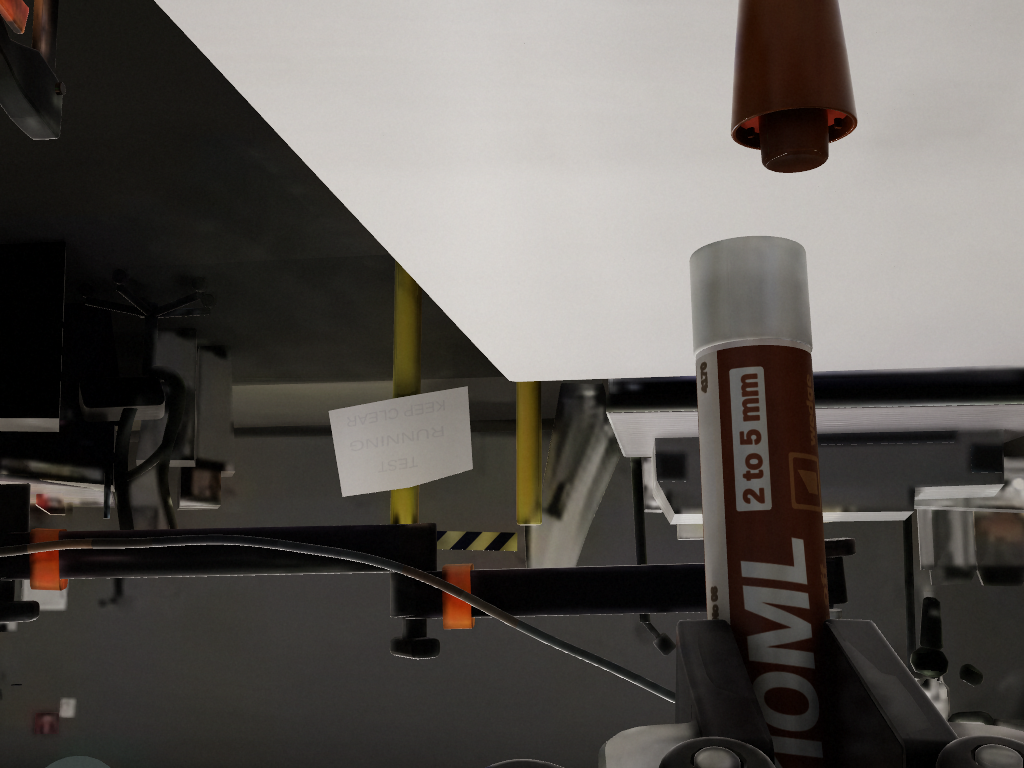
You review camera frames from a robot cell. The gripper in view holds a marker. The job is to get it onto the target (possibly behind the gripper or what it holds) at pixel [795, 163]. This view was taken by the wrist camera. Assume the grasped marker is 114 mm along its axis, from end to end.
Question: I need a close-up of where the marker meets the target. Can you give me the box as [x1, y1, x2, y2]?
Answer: [560, 90, 990, 520]
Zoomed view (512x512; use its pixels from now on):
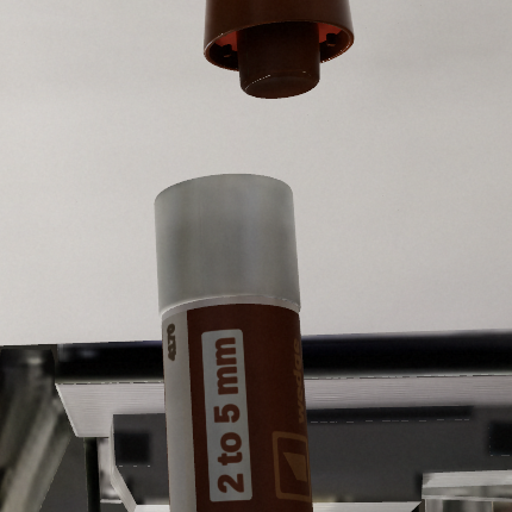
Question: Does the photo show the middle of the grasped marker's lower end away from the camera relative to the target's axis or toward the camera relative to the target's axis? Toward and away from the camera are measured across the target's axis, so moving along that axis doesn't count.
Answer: Away
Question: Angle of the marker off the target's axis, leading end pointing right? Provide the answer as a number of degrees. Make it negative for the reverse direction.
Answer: -0.9
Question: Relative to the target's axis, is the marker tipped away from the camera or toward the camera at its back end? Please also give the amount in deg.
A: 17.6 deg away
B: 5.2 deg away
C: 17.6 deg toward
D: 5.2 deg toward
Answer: D
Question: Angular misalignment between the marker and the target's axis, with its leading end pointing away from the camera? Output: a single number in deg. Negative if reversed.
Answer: 5.2
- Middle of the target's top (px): (280, 87)
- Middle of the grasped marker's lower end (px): (222, 197)
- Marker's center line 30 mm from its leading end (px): (235, 423)
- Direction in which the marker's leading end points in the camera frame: [-0.01, -0.97, 0.24]
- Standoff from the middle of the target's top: 13.1 mm
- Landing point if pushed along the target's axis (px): (218, 100)
